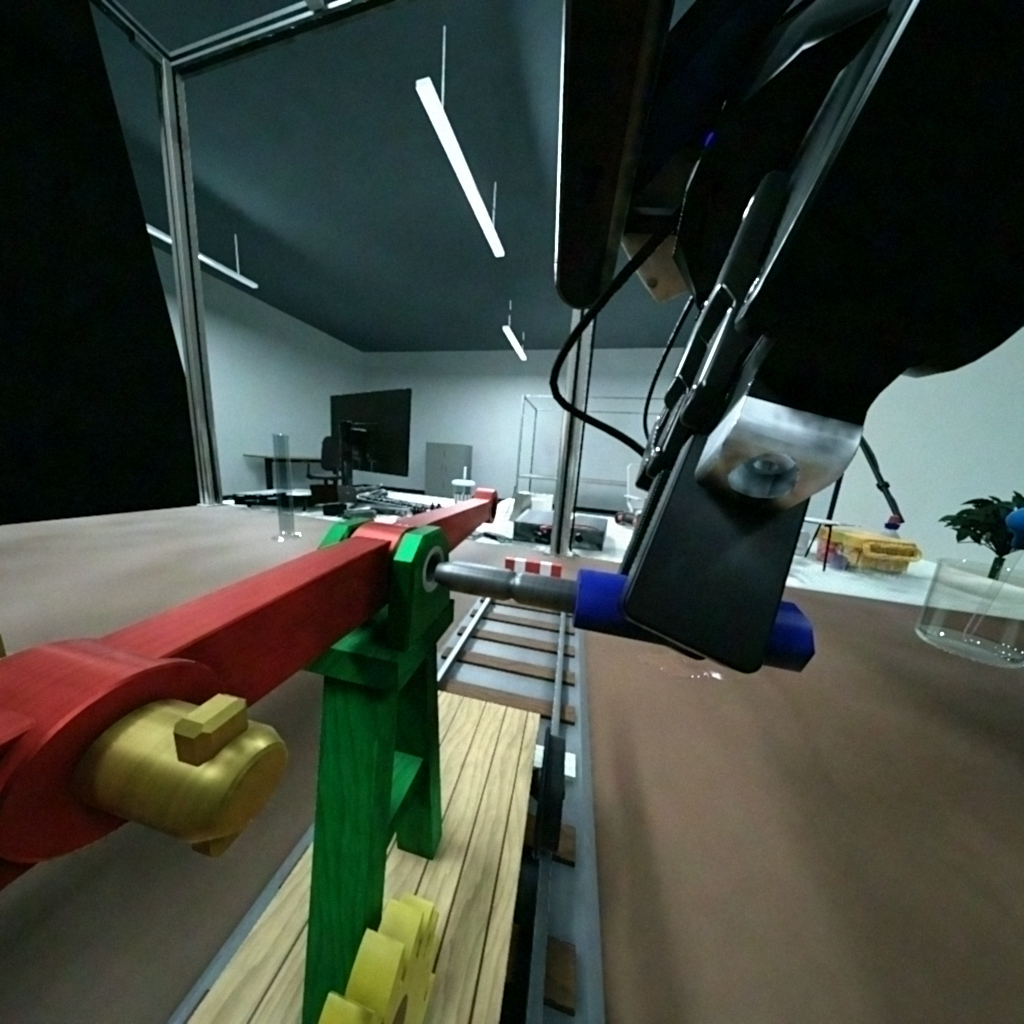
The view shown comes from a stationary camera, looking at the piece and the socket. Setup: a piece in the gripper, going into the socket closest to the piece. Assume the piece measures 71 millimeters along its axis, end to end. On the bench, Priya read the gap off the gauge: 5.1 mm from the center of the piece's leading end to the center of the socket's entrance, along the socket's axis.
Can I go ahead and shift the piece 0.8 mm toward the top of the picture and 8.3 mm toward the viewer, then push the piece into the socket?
Not yet. That move goes the wrong way. Shift the piece 0.8 mm toward the top of the picture and 8.3 mm away from the viewer. Then slide it straight in.
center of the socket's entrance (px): (433, 568)
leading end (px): (438, 572)
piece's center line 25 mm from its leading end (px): (545, 592)
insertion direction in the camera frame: [-0.98, -0.11, 0.18]
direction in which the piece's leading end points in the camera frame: [-0.98, -0.13, 0.17]
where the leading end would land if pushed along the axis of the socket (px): (418, 569)
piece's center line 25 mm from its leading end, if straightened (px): (546, 589)
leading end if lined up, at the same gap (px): (451, 571)
